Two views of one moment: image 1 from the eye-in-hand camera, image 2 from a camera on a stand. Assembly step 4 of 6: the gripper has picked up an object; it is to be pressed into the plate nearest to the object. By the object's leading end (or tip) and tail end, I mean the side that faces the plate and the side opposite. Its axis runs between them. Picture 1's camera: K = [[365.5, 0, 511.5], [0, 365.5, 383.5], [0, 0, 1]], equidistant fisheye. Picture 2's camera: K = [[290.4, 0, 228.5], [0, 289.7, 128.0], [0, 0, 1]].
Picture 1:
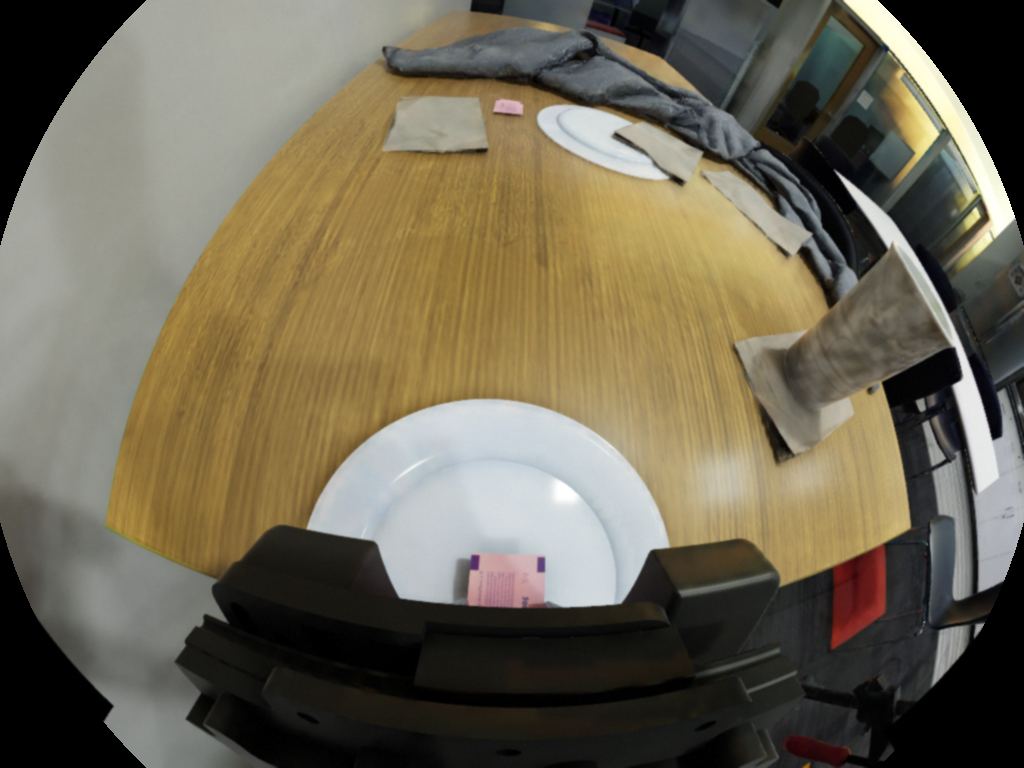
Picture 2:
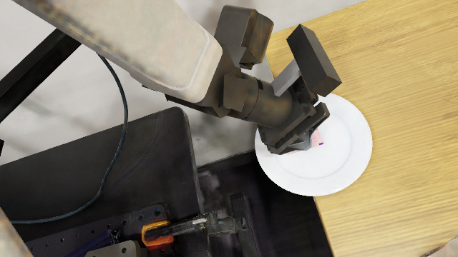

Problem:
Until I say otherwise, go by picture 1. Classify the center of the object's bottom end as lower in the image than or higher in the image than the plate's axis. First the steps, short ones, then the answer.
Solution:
Leading end at (505, 619), plate at (498, 586)
Gap along the axis ≈ 7.8 mm
Pushed straight in, it lands at (502, 615)
Its miss has a component of 29.7 px down in the image
Scale that way ≈ 2.03 px/mm
Offset = 29.7 / 2.03 = 14.6 mm
=> lower

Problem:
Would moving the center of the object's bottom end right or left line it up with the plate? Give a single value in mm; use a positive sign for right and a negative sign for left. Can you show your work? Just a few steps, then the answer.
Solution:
Leading end at (505, 619), plate at (498, 586)
Gap along the axis ≈ 7.8 mm
Pushed straight in, it lands at (502, 615)
Its miss has a component of 4.4 px right
Scale that way ≈ 2.15 px/mm
Offset = 4.4 / 2.15 = 2.0 mm
=> -2.0

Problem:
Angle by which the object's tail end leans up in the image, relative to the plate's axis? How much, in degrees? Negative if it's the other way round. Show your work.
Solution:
Leading end at (505, 619)
10 mm back along its center line: (505, 623)
If it were straight, that would be at (509, 623)
The difference has a component of 0.1 px down in the image
At about 2.2 px/mm, that's 0.1 / 2.2 = 0.0 mm
Its tail end leans asin(0.0 / 10) = 0° that way
=> 0

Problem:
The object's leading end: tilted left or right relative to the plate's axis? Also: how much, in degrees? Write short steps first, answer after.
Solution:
Leading end at (505, 619)
10 mm back along its center line: (505, 623)
If it were straight, that would be at (509, 623)
The difference has a component of 3.7 px left
At about 2.39 px/mm, that's 3.7 / 2.39 = 1.5 mm
Its tail end leans asin(1.5 / 10) = 9° that way, so its leading end points right
=> right, 9°
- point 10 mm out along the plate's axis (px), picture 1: (501, 588)
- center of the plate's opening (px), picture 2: (310, 139)
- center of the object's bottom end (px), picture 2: (302, 141)
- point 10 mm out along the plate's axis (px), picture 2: (310, 137)
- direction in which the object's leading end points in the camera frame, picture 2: [0.30, 0.52, 0.80]
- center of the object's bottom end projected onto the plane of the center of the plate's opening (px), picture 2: (302, 143)

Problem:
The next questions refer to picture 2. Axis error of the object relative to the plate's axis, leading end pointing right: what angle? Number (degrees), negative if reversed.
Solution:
3
